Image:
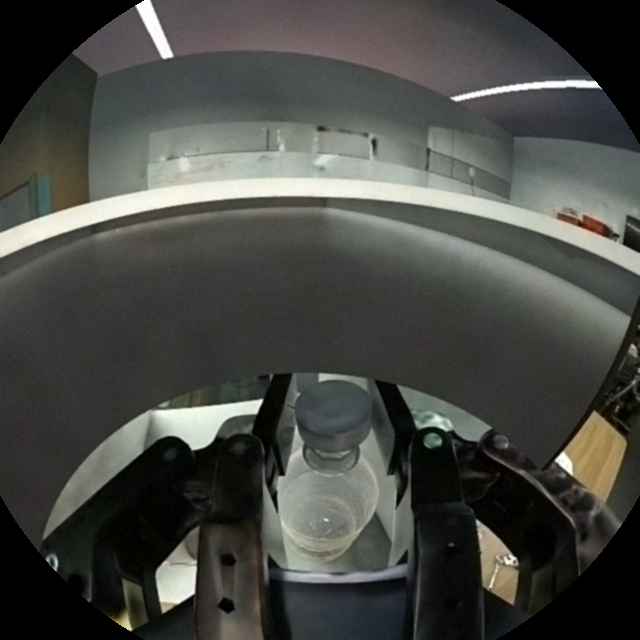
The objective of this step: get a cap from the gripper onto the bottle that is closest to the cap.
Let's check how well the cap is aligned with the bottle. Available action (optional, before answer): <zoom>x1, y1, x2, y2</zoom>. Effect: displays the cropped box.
<zoom>280, 370, 410, 500</zoom>
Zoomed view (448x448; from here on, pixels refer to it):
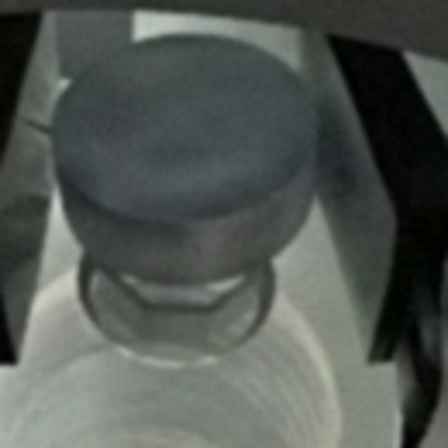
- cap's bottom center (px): [187, 185]
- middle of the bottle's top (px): [180, 245]
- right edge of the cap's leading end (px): [314, 186]
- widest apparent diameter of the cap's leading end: 253 px
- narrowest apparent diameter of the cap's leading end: 188 px
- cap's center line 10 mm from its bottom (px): [183, 123]
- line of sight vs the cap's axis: 40°
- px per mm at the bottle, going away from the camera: 6.1
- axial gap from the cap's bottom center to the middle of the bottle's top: 19.6 mm
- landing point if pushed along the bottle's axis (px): [176, 278]
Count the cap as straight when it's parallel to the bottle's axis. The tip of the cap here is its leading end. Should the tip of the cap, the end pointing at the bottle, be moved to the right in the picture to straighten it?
No
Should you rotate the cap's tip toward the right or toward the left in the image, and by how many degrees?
Toward the left, 6°
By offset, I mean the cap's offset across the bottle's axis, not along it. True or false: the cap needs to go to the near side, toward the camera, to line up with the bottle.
False
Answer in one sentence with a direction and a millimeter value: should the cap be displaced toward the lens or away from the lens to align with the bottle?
It should be displaced 5.3 mm away from the lens.
